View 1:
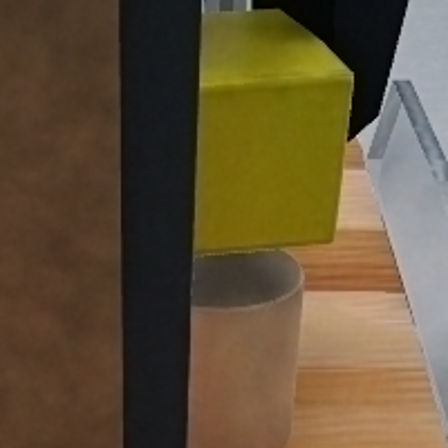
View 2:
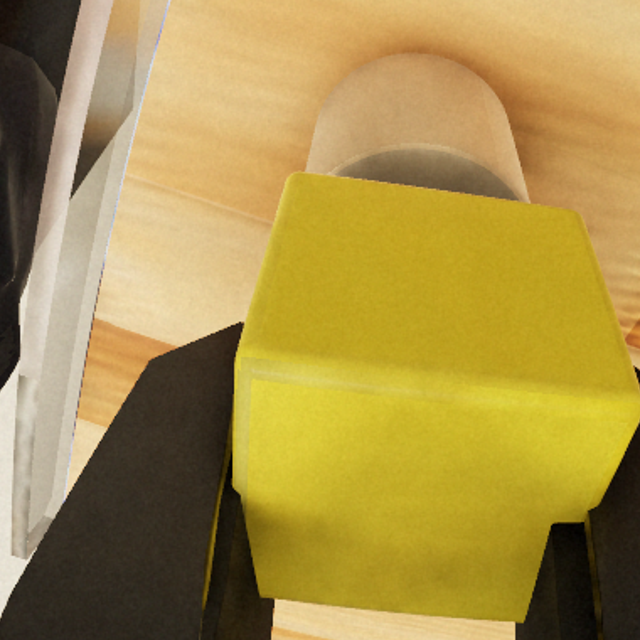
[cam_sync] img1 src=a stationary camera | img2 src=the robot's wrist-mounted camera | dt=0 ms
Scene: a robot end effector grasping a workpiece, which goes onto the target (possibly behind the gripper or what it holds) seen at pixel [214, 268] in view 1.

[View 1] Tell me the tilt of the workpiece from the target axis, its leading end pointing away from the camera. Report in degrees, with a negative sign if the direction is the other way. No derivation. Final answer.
+1.0
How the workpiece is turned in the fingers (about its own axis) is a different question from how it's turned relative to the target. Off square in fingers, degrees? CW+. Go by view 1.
+7.5°
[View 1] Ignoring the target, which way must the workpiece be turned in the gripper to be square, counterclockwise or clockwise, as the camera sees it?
It must be turned counterclockwise in the gripper.
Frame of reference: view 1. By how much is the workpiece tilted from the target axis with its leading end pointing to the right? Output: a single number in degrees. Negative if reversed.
-0.9
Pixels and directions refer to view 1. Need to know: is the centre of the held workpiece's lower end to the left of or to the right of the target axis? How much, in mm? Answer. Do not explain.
0.0 mm
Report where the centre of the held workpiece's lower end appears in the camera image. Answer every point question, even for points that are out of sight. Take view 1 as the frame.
(217, 214)
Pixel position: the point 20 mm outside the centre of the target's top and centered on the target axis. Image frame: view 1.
(221, 153)
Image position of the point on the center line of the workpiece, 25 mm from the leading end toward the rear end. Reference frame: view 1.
(229, 66)
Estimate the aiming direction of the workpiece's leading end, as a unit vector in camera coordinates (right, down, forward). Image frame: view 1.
[0.03, 0.85, 0.53]
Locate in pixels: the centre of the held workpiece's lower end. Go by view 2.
(414, 307)
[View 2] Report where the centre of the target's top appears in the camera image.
(414, 256)
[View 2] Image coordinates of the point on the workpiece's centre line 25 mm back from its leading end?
(413, 488)
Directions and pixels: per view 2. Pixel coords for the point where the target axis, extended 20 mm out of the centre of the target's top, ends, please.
(415, 374)
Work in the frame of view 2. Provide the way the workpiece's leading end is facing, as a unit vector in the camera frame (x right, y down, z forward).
[0.06, -0.56, 0.83]
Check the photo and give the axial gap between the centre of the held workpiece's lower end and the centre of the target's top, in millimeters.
9.6 mm
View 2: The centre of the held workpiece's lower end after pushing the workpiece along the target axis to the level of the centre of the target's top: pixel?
(414, 257)
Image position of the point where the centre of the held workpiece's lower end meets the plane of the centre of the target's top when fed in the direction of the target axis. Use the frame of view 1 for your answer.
(214, 268)
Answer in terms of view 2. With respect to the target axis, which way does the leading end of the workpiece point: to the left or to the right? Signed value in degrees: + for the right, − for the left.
+0.3
